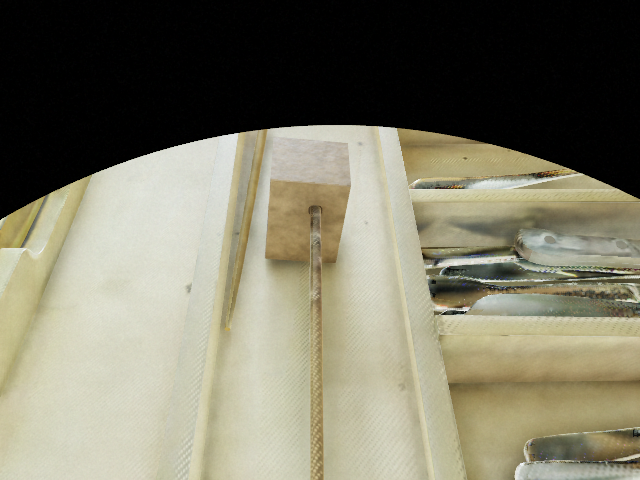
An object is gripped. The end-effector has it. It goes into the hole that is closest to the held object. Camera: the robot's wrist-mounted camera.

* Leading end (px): (315, 208)
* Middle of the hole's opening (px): (315, 210)
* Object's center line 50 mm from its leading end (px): (315, 283)
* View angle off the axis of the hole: 42°
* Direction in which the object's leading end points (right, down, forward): [-0.01, -0.69, 0.72]
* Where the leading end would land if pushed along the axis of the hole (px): (315, 206)
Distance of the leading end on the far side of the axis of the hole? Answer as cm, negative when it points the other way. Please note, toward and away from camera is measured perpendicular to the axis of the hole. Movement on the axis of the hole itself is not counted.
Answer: -0.28
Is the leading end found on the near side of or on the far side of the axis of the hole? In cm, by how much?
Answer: Near side, 0.28 cm
